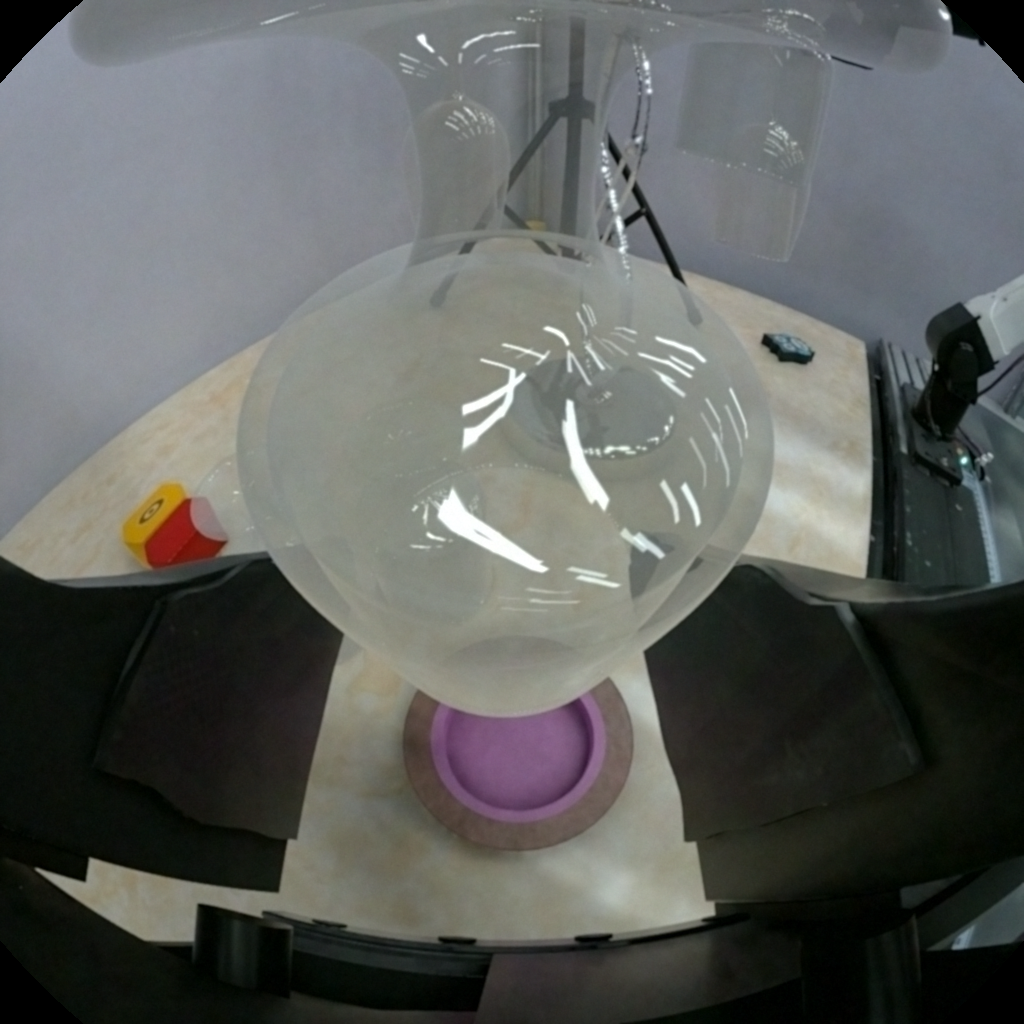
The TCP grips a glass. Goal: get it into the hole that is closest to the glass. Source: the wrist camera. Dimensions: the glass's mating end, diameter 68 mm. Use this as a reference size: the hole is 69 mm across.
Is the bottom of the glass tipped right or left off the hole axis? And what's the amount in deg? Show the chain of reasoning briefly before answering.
Bottom at (504, 577)
50 mm back along its center line: (505, 456)
If it were straight, that would be at (501, 407)
The difference has a component of 6.0 px right
At about 6.37 px/mm, that's 6.0 / 6.37 = 0.9 mm
Its back end leans asin(0.9 / 50) = 1° that way, so its bottom points left
Final answer: Left, 1 degree
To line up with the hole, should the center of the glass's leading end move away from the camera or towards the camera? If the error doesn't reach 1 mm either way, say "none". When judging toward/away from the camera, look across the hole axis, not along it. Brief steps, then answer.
Bottom at (504, 577), hole at (518, 737)
Gap along the axis ≈ 115.4 mm
Pushed straight in, it lands at (508, 713)
Its miss has a component of 23.5 px away from the camera
Scale that way ≈ 2.05 px/mm
Offset = 23.5 / 2.05 = 11.5 mm
Final answer: Towards
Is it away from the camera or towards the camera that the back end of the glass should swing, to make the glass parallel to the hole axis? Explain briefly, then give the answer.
If it were straight, the glass would be seen about 34° from end-on
It's seen about 21° from end-on
Its back end leans 34 - 21 = 13° towards the camera, so its bottom points away from the camera
Final answer: Away
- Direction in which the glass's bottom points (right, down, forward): [-0.02, 0.49, 0.87]
